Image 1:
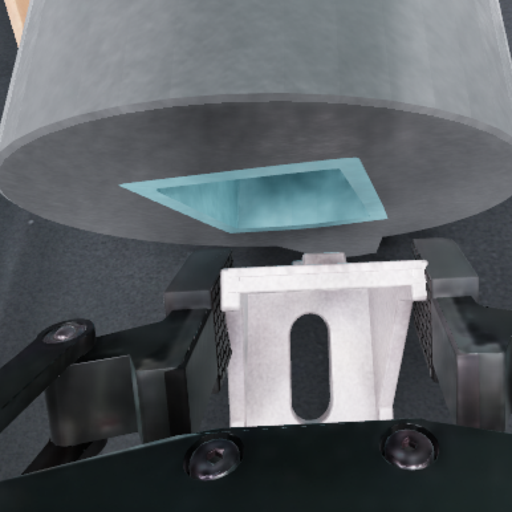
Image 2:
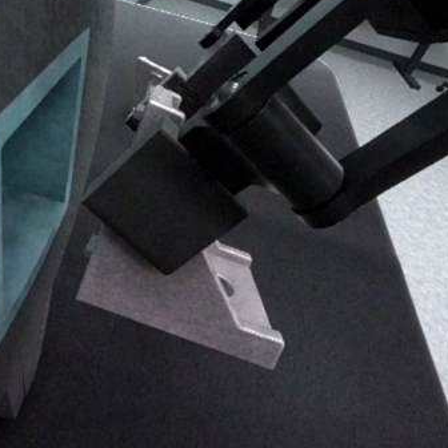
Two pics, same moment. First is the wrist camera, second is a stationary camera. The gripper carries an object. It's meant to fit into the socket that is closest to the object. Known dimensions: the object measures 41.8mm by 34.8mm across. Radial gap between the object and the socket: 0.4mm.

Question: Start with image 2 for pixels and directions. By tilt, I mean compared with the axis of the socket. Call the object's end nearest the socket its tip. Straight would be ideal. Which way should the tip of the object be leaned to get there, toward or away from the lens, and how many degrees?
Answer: Away from the lens, 3°
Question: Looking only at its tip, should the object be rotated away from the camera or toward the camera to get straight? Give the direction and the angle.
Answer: Away from the camera, 3°
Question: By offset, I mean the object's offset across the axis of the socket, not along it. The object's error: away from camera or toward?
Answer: Away from the camera.
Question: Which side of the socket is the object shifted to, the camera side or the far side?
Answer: The far side, 5.9 mm.
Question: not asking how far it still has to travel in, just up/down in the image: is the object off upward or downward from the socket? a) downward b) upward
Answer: b
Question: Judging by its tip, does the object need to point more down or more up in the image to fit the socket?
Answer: down
